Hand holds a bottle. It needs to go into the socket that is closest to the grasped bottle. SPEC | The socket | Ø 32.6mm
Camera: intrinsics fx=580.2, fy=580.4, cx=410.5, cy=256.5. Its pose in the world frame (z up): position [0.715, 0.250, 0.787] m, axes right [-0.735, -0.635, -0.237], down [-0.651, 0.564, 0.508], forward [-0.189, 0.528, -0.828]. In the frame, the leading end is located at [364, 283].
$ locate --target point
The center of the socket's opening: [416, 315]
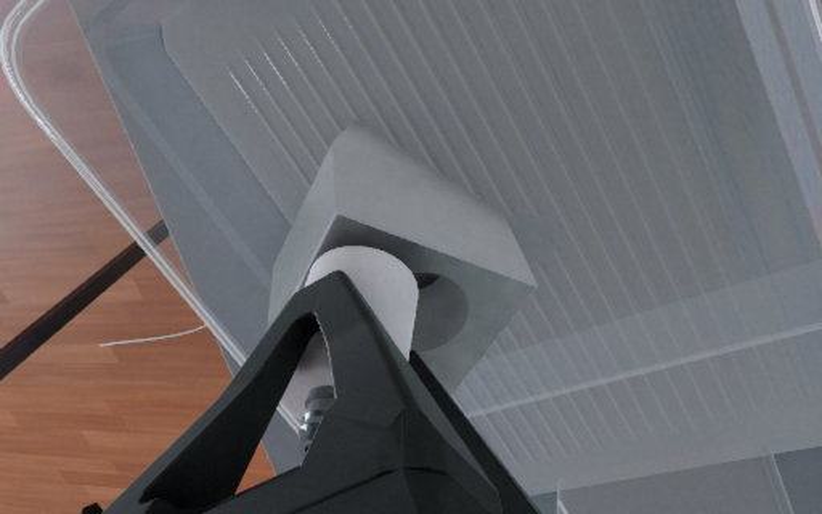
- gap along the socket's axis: 5.2 mm
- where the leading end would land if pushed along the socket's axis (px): [363, 272]
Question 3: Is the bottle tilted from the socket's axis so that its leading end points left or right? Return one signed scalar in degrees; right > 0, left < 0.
15
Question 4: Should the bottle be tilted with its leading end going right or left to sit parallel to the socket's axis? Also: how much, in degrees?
left, 15°
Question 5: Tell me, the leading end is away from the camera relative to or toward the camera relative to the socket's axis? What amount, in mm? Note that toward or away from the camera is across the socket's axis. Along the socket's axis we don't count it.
toward, 19.5 mm
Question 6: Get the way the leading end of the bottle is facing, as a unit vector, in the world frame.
[0.22, -0.09, -0.97]
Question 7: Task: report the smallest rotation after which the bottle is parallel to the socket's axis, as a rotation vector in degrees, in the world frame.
[14, -6, 4]
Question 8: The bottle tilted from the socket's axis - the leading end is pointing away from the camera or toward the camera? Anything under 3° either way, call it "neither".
toward
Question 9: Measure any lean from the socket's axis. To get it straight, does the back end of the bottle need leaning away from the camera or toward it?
Toward the camera
